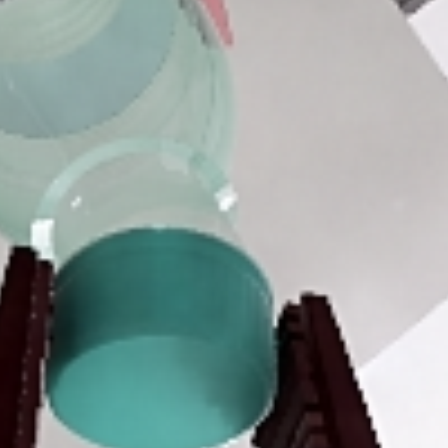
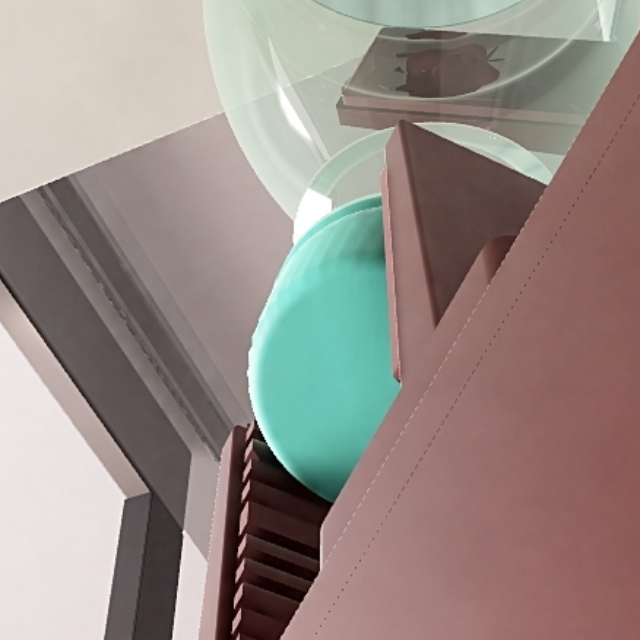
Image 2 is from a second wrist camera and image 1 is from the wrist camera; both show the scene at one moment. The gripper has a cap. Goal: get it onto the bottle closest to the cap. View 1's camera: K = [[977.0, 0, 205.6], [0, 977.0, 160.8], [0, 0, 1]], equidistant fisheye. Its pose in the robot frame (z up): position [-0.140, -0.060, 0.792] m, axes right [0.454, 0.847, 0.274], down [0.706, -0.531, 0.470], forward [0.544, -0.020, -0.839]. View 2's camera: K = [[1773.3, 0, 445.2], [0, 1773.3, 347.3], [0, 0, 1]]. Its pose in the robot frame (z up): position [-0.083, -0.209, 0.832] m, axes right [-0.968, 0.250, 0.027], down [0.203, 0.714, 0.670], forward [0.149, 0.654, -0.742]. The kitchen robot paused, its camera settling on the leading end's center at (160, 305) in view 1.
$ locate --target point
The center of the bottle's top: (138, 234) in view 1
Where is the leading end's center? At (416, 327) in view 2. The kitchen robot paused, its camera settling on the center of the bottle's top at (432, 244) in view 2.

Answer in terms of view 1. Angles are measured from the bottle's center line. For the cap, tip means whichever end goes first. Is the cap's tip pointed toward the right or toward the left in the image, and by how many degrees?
Toward the right, 17°
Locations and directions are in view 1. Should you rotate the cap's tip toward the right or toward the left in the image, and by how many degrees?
Toward the left, 17°
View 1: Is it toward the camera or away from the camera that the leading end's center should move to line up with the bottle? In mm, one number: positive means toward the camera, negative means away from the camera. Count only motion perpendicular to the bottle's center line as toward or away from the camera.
2
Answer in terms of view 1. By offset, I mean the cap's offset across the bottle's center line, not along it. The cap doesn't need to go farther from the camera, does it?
No, it doesn't.
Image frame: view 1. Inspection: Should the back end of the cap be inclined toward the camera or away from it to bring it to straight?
The back end should be inclined 8° toward the camera.
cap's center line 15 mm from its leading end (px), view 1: (160, 388)
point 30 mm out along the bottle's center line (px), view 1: (186, 352)
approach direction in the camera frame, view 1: [-0.27, -0.47, 0.84]
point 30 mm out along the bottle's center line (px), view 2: (438, 418)
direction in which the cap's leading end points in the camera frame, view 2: [0.12, -0.43, 0.90]
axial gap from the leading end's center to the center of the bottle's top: 16 mm
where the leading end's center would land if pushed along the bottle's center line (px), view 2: (414, 239)
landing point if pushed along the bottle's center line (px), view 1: (136, 246)
